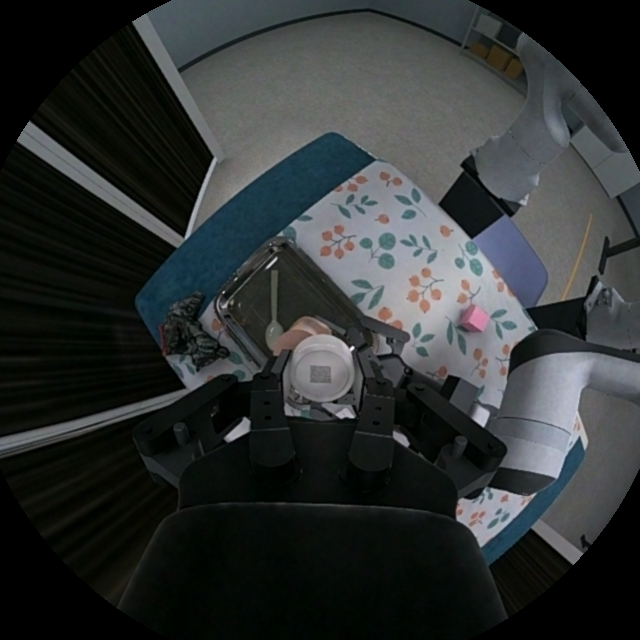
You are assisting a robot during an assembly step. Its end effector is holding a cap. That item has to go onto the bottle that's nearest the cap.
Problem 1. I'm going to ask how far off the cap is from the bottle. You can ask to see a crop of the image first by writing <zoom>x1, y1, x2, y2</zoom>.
<zoom>220, 270, 390, 440</zoom>
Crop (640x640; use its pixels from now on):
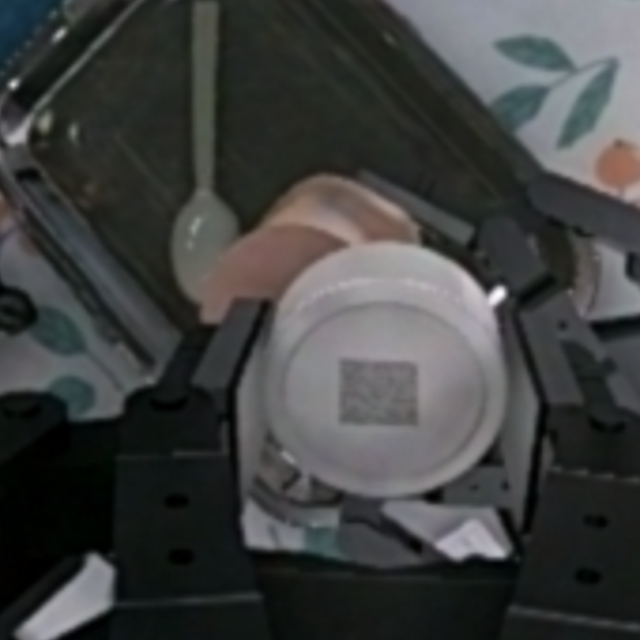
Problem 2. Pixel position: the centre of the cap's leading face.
[385, 350]
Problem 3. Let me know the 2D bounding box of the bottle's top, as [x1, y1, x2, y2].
[201, 224, 382, 406]
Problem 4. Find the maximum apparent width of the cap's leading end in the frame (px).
229 px
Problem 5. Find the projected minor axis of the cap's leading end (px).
205 px
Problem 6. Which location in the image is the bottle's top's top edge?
[290, 222]
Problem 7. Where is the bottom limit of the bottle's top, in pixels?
[290, 408]
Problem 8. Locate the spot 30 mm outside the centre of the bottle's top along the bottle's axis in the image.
[267, 325]
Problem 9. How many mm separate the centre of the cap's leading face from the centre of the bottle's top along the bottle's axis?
Can't tell exactly from nearly end-on: roughly 10 to 29 mm. A side view would settle it.
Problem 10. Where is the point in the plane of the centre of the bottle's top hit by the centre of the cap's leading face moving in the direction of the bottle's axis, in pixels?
[387, 342]
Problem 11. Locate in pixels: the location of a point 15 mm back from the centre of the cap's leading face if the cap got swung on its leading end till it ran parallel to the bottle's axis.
[382, 358]
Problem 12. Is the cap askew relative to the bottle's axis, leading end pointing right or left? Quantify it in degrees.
left, 1°
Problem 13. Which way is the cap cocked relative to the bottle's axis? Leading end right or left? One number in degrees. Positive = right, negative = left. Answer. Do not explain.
-1
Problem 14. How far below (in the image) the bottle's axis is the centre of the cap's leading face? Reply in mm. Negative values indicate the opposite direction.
+5.2
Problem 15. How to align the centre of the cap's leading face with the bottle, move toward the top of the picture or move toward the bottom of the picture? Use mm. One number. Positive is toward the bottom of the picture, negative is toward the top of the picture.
-5.2
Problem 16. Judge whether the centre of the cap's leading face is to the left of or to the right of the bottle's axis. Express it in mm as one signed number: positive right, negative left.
+19.3
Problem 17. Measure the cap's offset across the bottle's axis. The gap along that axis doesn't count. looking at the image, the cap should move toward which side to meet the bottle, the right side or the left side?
the left side
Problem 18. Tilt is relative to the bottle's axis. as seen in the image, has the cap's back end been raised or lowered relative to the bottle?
it's been lowered.
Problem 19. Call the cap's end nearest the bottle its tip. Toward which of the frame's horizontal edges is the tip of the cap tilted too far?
Toward the top edge
